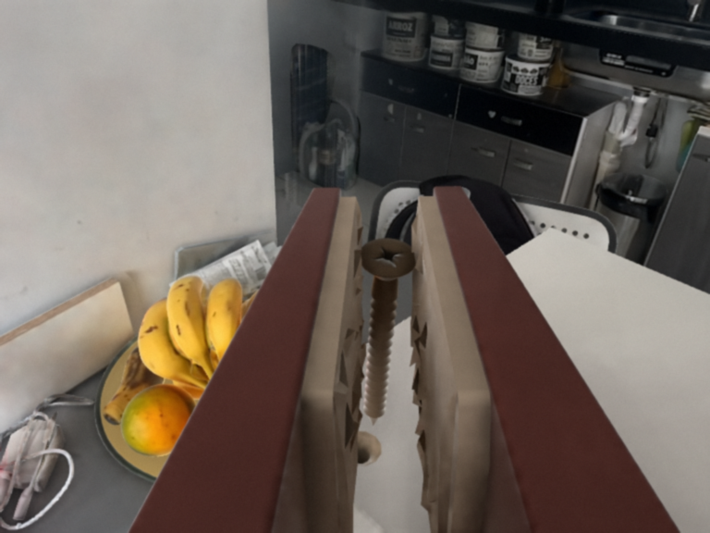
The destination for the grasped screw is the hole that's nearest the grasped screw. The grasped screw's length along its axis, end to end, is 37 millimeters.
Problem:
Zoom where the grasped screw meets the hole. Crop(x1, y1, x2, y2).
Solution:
crop(210, 213, 530, 533)
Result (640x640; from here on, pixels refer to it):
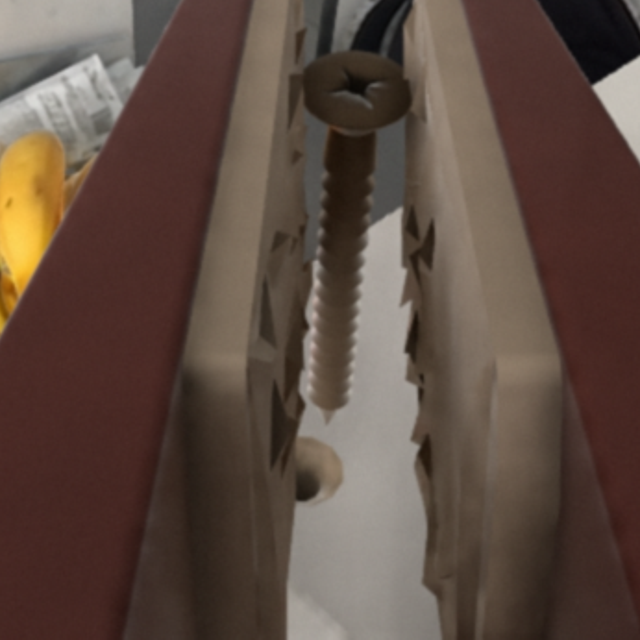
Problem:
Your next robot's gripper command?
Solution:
Tilt the grasped screw's tail end 7° away from the camera, pivoting on its lower end. Shift the grasped screw 1.8 mm left and 3.4 mm away from the camera. Then slide it straight in.
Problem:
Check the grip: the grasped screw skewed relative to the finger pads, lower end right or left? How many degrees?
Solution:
left, 4°
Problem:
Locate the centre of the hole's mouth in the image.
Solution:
x=301, y=470
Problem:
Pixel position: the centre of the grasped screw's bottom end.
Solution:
x=326, y=425
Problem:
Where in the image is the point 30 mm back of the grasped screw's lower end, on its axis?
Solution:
x=349, y=162
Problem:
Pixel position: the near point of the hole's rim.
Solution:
x=298, y=500
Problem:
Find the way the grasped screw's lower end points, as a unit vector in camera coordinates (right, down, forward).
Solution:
[-0.03, 0.76, 0.65]
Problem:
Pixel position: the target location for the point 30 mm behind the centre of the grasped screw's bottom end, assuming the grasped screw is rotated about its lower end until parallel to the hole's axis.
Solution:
x=354, y=130
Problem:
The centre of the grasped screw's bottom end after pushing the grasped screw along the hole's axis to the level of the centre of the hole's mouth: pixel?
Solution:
x=319, y=504
